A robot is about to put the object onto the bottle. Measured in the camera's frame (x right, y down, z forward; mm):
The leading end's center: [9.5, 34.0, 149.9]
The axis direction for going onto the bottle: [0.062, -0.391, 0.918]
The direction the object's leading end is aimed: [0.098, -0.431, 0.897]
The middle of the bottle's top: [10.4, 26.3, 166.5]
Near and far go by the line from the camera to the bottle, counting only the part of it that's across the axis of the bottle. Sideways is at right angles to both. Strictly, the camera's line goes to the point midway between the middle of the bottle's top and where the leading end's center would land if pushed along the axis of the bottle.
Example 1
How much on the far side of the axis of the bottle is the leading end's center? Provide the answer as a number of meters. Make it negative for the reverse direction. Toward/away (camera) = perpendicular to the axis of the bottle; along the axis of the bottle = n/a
0.0006
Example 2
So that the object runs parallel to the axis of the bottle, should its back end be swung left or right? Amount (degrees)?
Right, 2°
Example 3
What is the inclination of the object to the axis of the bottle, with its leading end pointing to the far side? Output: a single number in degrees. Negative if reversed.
-3
